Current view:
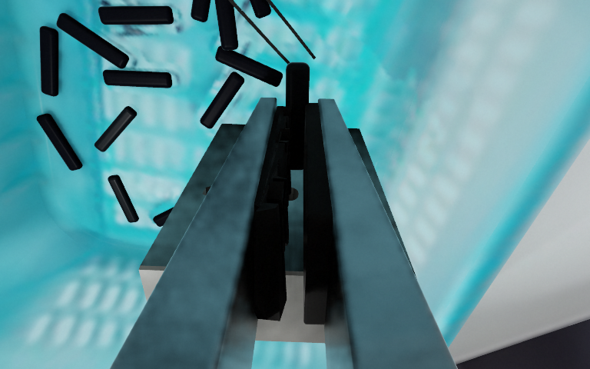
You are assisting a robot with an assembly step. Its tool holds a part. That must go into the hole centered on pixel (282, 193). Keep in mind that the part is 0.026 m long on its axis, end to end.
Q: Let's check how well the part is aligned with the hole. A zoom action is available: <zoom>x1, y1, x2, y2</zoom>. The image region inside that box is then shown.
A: <zoom>190, 20, 470, 300</zoom>
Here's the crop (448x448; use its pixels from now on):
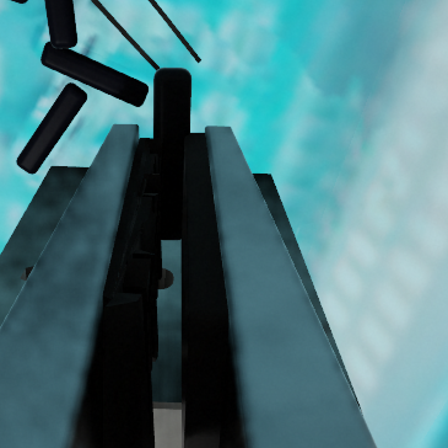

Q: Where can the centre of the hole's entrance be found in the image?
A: [148, 277]

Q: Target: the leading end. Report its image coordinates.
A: [169, 238]

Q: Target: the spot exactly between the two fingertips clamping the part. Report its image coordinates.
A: [170, 190]

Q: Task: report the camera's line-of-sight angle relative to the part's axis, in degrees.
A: 62.3

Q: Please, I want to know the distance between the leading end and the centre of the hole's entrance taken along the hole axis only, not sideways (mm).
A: 11.9

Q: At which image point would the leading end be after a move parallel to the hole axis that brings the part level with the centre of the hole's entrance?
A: [167, 300]

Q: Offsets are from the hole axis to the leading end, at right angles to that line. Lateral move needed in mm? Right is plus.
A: -3.4 mm

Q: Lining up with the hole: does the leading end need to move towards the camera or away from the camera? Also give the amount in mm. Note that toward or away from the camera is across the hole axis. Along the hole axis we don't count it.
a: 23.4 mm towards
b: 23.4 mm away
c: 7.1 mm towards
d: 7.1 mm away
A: d

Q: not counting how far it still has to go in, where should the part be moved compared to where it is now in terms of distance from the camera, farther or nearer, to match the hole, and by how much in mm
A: farther, 7.1 mm

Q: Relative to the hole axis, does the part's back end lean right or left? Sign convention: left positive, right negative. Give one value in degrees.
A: 0.8

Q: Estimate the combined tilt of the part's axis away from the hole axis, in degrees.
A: 0.9
